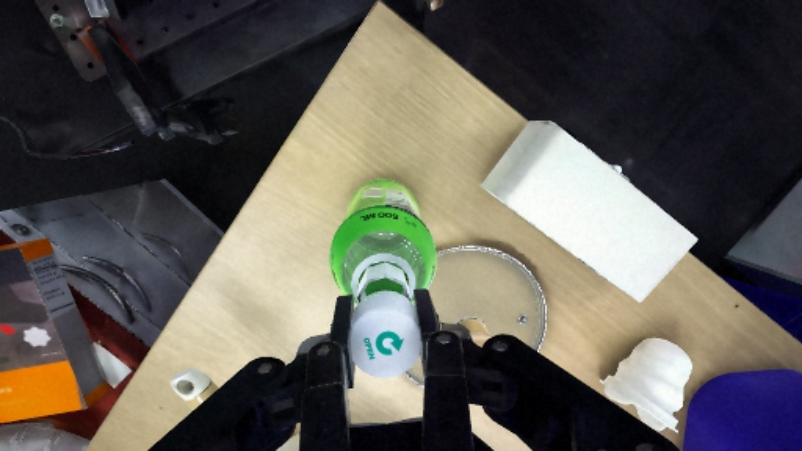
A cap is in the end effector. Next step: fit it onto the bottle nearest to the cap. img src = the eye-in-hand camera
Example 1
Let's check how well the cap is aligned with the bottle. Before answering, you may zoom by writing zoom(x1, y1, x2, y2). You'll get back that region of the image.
zoom(300, 230, 460, 390)
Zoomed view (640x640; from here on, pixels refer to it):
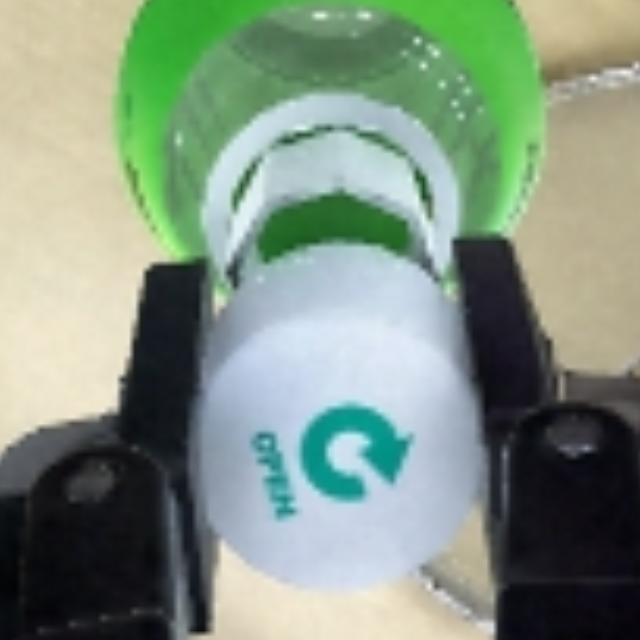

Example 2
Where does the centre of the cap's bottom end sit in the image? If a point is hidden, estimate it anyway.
(338, 370)

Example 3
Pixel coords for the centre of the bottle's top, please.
(334, 278)

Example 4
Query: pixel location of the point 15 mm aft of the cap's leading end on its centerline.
(338, 429)

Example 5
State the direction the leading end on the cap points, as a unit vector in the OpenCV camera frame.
[-0.04, -0.15, 0.99]

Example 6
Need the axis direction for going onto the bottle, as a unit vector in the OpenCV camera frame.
[-0.05, -0.23, 0.97]

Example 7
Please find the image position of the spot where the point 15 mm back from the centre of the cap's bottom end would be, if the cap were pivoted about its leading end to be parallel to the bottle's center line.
(339, 440)

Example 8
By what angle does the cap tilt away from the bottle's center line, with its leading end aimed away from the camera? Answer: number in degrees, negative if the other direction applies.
5

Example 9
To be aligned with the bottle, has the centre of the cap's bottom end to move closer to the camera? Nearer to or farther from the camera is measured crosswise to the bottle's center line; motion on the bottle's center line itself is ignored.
Yes

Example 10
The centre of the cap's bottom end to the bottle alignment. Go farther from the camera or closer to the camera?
Closer
